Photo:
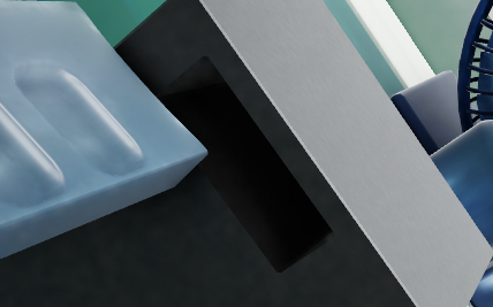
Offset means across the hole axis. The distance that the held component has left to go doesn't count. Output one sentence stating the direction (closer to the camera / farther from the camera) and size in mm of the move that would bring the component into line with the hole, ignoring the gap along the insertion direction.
Move it 16.1 mm closer to the camera.

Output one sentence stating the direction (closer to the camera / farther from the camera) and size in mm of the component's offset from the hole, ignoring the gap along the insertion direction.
The component is 16.1 mm farther from the camera.

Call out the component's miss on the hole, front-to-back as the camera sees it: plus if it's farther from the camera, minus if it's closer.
+16.1 mm

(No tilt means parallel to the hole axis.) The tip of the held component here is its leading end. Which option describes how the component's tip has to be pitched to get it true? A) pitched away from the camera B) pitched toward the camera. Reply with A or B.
B

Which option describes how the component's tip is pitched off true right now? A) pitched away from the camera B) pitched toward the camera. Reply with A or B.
A

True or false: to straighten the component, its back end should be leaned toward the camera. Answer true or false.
false

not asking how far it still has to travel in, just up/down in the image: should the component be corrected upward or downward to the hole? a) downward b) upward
a

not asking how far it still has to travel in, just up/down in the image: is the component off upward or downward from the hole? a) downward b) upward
b

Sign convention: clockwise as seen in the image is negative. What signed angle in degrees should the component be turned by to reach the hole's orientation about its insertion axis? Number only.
-6
